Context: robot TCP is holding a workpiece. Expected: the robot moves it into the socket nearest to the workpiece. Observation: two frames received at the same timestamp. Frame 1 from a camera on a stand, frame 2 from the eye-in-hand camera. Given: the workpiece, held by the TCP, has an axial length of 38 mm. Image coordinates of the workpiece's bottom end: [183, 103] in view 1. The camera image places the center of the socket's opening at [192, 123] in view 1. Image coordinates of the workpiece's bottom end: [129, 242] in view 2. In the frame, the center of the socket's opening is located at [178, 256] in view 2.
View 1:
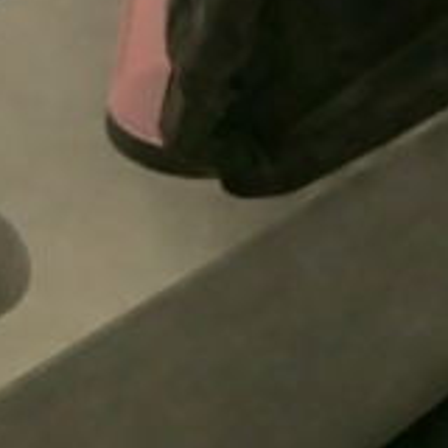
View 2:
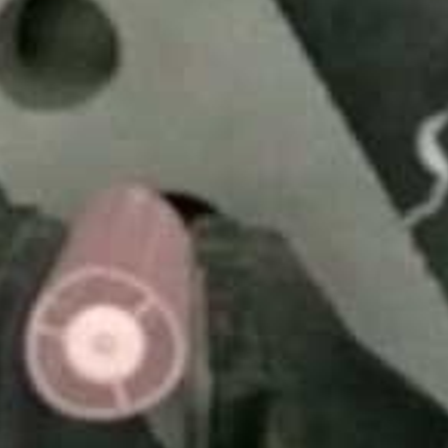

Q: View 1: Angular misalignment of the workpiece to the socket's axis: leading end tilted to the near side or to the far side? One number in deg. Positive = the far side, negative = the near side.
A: 0
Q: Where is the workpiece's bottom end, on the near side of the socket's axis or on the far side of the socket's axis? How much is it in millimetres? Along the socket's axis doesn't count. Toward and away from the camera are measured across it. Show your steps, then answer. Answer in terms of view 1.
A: View 1: leading end at [183, 103], socket at [192, 123]
View 2: leading end at [129, 242], socket at [178, 256]
Let g be the gap along the axis, d the offset away from view 1's camera, and s the offset to the right in view 1
s ≈ -1.0 mm
In view 1 it looks 1.4 mm out along the axis: 0.78 g + 0.62 d = 1.4
In view 2 it looks -5.1 mm across the axis (right is positive): 0.97 d - 0.26 s = -5.1
Solving: g = 6.2 mm, d = -5.5 mm
So: Near side, 5.5 mm
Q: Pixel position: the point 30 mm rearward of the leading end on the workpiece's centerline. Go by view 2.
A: [110, 317]
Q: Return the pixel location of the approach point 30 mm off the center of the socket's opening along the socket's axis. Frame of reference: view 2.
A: [170, 331]
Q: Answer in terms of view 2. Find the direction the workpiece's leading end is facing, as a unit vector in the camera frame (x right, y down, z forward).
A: [0.00, -0.16, 0.99]
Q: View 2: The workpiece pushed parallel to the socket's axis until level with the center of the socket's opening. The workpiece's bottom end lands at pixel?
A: [132, 230]
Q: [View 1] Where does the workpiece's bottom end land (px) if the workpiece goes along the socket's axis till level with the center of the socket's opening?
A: [171, 165]
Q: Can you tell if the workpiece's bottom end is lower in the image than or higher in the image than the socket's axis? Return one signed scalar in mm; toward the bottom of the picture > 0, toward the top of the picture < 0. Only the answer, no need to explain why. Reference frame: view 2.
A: -3.0
